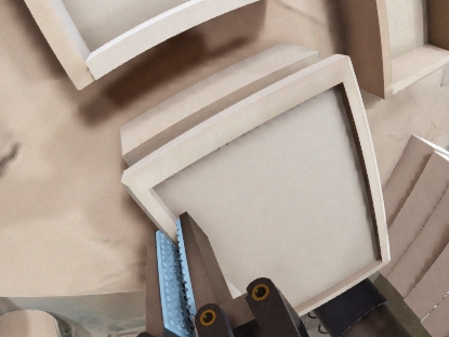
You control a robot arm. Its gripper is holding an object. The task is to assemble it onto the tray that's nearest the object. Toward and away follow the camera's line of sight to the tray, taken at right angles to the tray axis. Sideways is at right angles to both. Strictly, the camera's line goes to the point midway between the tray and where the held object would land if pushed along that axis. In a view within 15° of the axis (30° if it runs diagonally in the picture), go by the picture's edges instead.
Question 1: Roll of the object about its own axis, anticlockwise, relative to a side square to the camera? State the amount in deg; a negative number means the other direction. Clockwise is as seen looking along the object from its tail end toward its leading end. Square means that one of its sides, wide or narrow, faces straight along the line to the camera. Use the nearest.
-5

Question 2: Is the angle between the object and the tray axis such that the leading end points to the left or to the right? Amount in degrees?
right, 5 deg

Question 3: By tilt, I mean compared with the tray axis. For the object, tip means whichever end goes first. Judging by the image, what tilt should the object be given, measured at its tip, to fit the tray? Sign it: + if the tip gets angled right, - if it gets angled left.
-5°

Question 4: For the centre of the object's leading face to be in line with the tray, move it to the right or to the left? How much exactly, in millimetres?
left, 1 mm

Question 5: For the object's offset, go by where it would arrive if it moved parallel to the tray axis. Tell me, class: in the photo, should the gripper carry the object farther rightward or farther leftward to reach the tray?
It should carry it farther leftward.

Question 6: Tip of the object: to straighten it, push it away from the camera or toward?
Toward

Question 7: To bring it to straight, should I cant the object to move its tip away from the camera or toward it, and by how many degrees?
Tip toward the camera, 12°

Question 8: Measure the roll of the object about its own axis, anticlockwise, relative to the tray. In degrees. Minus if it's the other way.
4
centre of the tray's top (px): (268, 200)
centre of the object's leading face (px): (291, 225)
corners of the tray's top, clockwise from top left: (120, 156), (320, 50), (343, 222), (233, 292)
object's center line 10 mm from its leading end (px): (297, 234)
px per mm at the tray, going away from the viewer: 0.9
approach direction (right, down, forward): [-0.42, -0.56, 0.72]
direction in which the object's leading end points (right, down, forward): [-0.24, -0.49, 0.84]
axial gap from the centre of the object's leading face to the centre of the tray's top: 31 mm
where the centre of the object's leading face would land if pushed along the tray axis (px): (269, 198)
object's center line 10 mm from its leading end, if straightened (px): (299, 235)
